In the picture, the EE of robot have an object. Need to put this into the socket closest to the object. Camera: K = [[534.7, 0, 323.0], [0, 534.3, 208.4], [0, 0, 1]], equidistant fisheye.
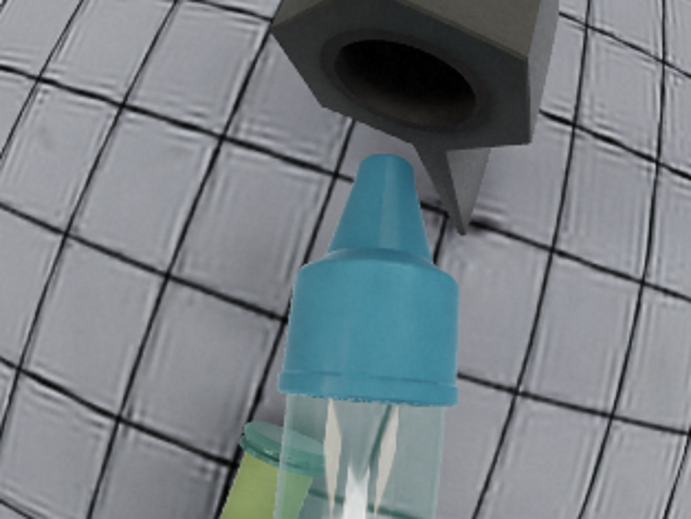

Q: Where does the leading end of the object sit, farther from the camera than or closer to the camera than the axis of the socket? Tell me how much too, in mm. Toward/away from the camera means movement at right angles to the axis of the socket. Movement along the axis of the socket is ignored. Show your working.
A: Leading end at [385, 164], socket at [403, 86]
Gap along the axis ≈ 9.0 mm
Pushed straight in, it lands at [399, 127]
Its miss has a component of 39.5 px farther from the camera
Scale that way ≈ 2.25 px/mm
Offset = 39.5 / 2.25 = 17.6 mm
Final answer: Farther, 17.6 mm
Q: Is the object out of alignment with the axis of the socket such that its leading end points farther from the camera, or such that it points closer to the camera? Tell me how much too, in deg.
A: Farther, 7°
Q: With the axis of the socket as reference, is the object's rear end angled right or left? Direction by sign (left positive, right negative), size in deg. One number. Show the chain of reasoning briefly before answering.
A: Leading end at [385, 164]
50 mm back along its center line: [365, 413]
If it were straight, that would be at [297, 395]
The difference has a component of 67.8 px right
At about 5.33 px/mm, that's 67.8 / 5.33 = 12.7 mm
Its rear end leans asin(12.7 / 50) = 15° that way, so its leading end points left
Final answer: -15
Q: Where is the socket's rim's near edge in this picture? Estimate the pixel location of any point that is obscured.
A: [417, 48]
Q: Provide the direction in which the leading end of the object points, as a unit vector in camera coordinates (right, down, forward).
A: [0.11, -0.93, 0.36]
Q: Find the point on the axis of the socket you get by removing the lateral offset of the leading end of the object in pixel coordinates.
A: [388, 128]
